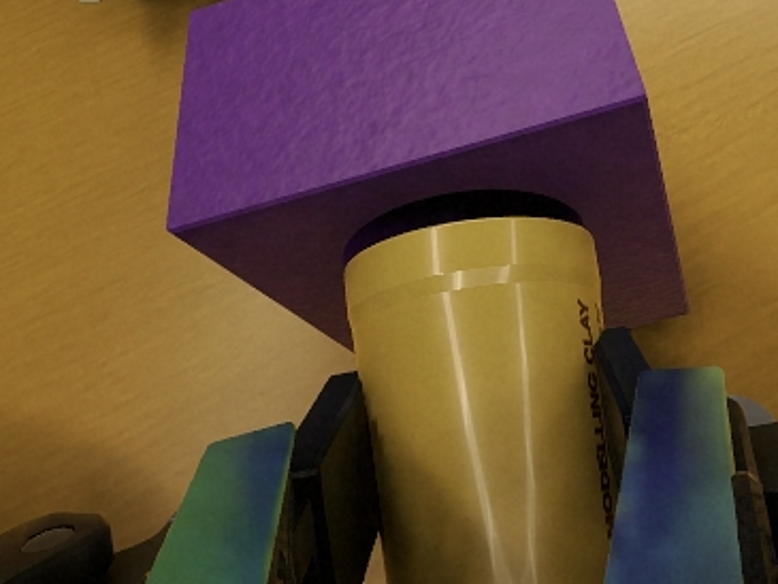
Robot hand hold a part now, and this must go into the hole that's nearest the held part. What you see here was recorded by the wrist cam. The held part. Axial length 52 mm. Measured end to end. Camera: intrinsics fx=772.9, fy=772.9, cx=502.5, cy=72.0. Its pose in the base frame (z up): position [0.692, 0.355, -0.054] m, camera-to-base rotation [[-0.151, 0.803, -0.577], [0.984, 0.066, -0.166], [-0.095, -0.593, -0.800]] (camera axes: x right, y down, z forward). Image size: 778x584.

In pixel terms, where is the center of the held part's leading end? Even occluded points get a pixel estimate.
(471, 260)

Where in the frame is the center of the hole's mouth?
(466, 251)

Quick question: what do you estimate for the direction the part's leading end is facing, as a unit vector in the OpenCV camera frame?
[-0.15, -0.86, 0.48]

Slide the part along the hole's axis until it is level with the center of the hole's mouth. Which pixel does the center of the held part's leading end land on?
(466, 226)

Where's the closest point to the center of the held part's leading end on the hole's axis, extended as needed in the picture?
(471, 284)

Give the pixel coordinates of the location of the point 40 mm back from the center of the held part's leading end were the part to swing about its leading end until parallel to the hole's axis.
(507, 504)

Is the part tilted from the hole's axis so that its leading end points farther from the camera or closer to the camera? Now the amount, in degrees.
Closer, 8 degrees

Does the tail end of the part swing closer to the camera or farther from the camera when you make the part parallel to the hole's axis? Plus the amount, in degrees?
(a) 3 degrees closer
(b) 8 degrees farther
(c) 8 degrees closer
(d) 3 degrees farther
c

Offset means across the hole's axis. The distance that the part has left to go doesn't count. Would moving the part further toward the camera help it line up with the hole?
No

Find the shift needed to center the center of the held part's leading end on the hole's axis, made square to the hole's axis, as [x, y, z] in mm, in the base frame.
[0.5, -1.4, -11.2]

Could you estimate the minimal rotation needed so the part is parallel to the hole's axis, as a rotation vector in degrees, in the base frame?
[3, -8, 1]

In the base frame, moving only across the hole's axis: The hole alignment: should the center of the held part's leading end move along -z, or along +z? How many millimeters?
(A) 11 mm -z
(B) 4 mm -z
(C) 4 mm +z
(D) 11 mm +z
A
